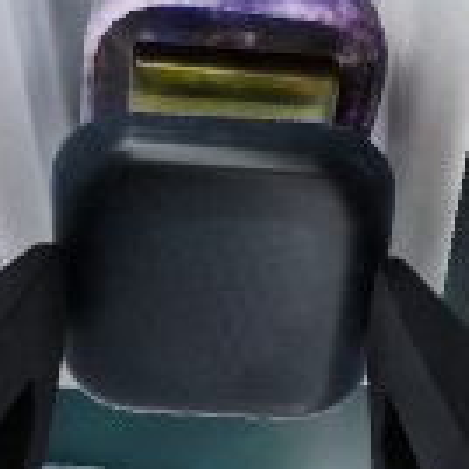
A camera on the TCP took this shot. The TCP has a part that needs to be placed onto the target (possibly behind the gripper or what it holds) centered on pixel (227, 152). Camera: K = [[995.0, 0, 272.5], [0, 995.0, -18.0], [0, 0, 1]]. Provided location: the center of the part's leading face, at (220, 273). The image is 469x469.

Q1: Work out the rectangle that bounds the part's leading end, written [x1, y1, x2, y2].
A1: [44, 105, 409, 410]
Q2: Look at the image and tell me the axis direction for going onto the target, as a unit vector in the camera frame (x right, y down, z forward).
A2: [0.01, -0.59, 0.81]
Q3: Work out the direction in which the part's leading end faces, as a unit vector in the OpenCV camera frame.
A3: [0.01, -0.50, 0.87]
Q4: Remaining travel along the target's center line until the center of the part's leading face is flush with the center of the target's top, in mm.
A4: 19.4 mm
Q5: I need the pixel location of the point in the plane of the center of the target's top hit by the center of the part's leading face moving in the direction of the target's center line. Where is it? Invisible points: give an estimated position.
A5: (228, 153)
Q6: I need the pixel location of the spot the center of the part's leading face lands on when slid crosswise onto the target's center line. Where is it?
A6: (219, 272)
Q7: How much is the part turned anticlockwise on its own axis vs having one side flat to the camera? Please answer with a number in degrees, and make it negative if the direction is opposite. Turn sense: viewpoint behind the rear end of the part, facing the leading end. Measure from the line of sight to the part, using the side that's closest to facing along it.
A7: 1
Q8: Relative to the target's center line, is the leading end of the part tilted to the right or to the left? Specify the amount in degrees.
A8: 0°
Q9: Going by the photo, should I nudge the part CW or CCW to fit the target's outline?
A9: Nudge it 3° CW.
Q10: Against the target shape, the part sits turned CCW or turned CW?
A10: CCW
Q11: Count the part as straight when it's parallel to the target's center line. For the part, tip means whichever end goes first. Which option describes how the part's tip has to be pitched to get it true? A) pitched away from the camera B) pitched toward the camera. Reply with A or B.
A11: B
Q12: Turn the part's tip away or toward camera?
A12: toward
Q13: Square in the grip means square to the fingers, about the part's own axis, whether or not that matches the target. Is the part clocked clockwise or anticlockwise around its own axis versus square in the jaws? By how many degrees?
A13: clockwise, 1°
